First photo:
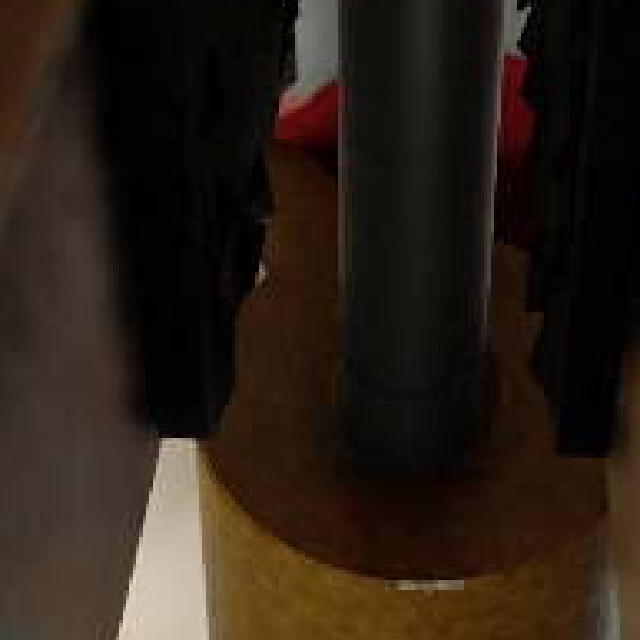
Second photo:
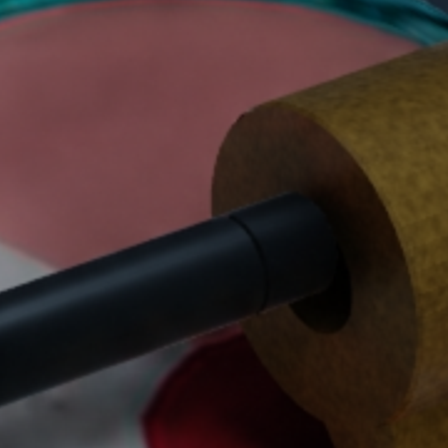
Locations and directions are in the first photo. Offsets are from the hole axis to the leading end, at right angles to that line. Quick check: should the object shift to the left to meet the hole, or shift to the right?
It should shift to the right.

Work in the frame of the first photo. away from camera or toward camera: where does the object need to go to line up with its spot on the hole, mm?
away from camera, 5 mm

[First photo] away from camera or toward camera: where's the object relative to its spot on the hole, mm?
toward camera, 5 mm

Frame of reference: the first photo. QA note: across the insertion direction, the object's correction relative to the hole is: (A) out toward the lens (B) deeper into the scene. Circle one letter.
B
